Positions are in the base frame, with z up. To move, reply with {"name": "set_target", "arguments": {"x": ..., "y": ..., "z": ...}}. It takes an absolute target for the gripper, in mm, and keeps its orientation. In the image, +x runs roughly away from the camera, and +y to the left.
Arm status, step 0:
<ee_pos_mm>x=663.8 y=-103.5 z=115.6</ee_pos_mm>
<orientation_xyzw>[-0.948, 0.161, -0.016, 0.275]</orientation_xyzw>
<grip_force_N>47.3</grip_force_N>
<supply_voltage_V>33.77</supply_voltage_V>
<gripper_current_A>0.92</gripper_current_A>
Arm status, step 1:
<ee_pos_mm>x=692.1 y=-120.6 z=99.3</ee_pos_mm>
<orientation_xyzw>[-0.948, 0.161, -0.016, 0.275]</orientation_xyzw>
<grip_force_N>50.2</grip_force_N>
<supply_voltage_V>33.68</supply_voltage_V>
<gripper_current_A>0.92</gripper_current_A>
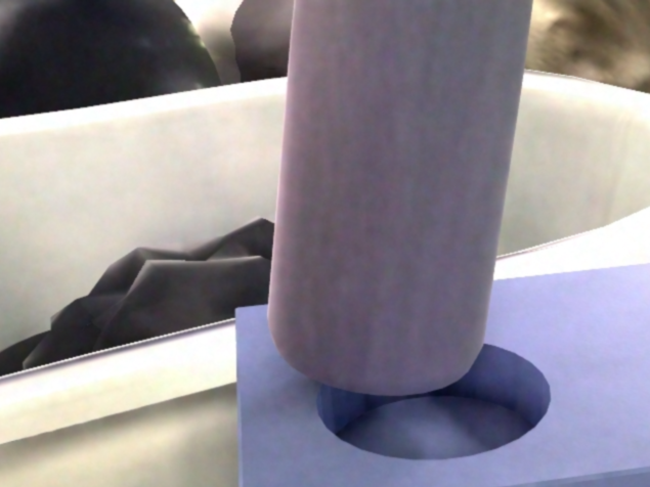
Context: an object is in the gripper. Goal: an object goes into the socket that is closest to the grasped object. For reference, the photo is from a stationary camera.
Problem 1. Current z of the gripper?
99.3 mm
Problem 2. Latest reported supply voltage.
33.68 V
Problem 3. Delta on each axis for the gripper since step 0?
x=28.3 y=-17.1 z=-16.3
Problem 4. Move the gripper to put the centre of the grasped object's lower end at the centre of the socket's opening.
{"name": "set_target", "arguments": {"x": 683.6, "y": -131.7, "z": 94.4}}
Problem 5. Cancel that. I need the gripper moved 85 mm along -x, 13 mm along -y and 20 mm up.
{"name": "set_target", "arguments": {"x": 607.1, "y": -133.6, "z": 119.3}}
